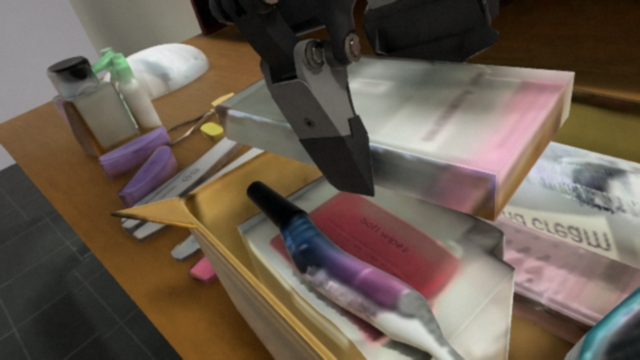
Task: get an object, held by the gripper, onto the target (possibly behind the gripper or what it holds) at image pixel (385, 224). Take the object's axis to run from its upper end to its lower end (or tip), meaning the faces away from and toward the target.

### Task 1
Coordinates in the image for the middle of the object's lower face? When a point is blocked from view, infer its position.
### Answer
(377, 128)
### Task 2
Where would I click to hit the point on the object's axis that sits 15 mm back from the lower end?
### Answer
(372, 99)
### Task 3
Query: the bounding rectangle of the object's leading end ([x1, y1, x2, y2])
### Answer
[227, 79, 568, 223]
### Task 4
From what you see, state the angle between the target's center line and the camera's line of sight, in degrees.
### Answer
47.3°
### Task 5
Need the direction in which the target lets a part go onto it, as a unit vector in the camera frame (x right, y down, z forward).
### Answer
[0.21, 0.79, 0.58]
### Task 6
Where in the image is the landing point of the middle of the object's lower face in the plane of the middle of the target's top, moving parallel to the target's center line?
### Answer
(391, 226)
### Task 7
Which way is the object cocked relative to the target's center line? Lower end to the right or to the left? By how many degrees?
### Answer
Right, 0.3°
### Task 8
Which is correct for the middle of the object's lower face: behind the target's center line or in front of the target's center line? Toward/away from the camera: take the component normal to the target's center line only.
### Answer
In front
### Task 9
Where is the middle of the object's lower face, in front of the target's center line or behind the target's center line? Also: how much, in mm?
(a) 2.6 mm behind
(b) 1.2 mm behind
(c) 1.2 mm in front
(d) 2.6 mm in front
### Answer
d
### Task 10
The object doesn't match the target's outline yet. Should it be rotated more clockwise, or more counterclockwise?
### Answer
It should be rotated more clockwise.
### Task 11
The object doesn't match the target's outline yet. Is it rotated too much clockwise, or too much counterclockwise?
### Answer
It's rotated too much counterclockwise.
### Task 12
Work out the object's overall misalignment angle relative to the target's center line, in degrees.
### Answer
0.5°
